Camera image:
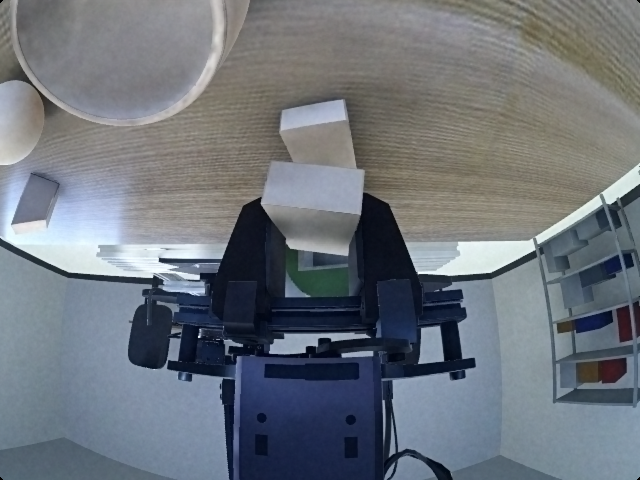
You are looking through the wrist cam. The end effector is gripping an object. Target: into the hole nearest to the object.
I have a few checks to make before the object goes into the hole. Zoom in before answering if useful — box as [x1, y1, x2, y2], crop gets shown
[240, 140, 410, 310]
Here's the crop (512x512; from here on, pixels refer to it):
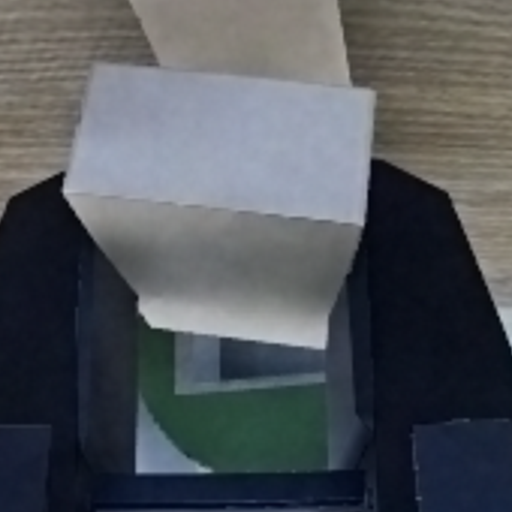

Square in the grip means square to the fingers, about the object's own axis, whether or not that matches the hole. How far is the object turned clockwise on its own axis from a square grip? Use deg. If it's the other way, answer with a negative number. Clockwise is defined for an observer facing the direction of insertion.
9

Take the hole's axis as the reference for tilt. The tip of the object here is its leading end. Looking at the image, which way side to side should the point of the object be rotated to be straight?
Right

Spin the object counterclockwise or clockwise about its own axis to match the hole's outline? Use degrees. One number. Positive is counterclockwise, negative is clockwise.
10

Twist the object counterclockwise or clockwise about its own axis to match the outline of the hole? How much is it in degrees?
Counterclockwise, 10 deg

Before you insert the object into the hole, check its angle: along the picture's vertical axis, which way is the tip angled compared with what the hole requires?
Up

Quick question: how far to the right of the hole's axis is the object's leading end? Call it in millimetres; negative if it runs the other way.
0
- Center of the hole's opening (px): [272, 334]
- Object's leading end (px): [244, 295]
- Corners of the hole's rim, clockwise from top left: [193, 302], [350, 285], [357, 368], [193, 383]
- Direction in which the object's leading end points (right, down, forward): [0.05, 0.25, 0.97]
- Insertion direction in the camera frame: [0.24, 0.35, 0.91]
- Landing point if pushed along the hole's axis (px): [270, 335]
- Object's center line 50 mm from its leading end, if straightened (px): [141, 138]
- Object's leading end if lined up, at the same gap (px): [246, 295]
